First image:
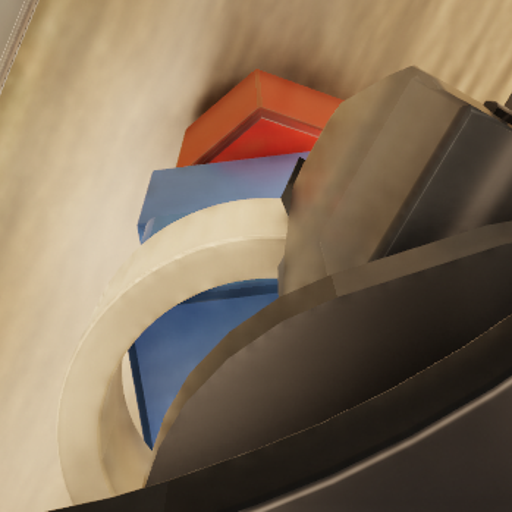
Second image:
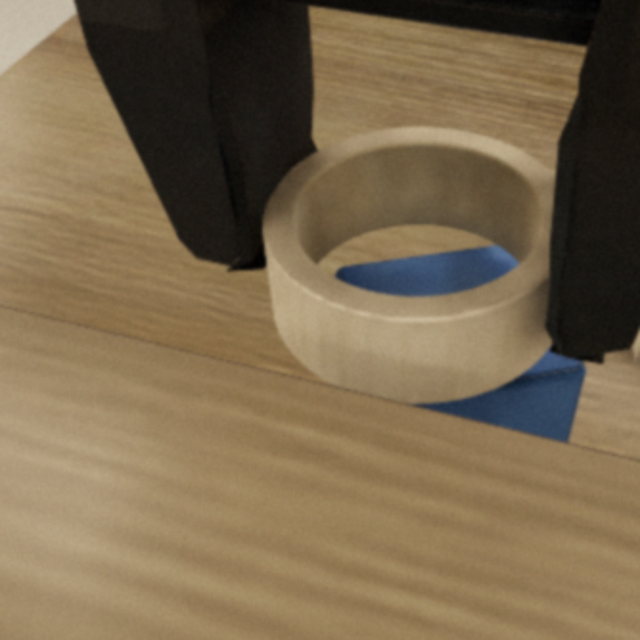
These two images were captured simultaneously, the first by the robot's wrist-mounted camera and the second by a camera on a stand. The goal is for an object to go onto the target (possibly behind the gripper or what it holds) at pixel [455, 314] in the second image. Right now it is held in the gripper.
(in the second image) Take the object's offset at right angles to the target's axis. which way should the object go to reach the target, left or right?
right
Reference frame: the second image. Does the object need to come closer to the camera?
No.
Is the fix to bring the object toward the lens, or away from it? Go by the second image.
Away from the lens, 1 mm.
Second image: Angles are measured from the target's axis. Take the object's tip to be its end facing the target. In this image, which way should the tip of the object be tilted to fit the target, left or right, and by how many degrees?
Left, 4 degrees
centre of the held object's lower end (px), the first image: (267, 370)
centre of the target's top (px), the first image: (262, 399)
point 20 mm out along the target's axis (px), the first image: (267, 507)
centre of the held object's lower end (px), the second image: (418, 297)
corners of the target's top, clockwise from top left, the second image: (331, 264), (515, 238), (593, 370), (383, 405)
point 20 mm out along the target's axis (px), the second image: (469, 200)
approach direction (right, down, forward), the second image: [-0.04, 0.74, 0.67]
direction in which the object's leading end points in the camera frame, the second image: [0.03, 0.72, 0.69]
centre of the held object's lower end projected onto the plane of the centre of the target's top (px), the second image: (416, 315)
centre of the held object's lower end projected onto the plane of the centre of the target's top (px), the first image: (266, 356)
